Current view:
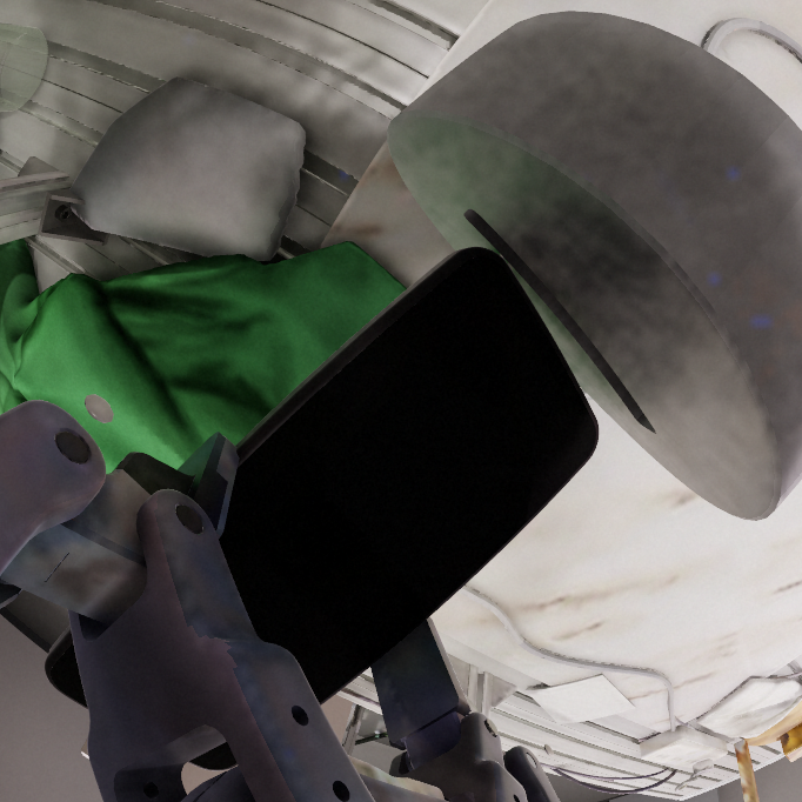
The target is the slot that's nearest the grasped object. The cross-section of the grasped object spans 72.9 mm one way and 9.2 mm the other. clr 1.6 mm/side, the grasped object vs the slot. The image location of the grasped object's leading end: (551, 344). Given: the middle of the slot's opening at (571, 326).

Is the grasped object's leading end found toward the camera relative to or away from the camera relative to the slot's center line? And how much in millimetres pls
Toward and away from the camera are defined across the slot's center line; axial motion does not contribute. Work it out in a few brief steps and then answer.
Leading end at (551, 344), slot at (571, 326)
Gap along the axis ≈ 5.2 mm
Pushed straight in, it lands at (563, 332)
Its miss has a component of 9.6 px away from the camera
Scale that way ≈ 0.78 px/mm
Offset = 9.6 / 0.78 = 12.3 mm
Final answer: away, 12.3 mm

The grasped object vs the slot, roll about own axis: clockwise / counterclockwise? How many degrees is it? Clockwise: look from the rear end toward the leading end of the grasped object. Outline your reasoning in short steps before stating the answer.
Across its leading end, its midline runs from (490, 248) to (595, 426)
Matched to the slot, that would run from (480, 251) to (606, 429)
So it's rolled about 10° clockwise
Final answer: clockwise, 10°

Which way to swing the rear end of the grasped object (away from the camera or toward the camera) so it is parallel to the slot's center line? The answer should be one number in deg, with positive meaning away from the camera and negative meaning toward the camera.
17

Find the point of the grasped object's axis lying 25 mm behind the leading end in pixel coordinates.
(489, 405)

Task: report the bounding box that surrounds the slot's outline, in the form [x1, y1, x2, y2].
[462, 206, 659, 436]

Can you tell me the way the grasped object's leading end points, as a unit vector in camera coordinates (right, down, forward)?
[0.73, -0.68, 0.03]
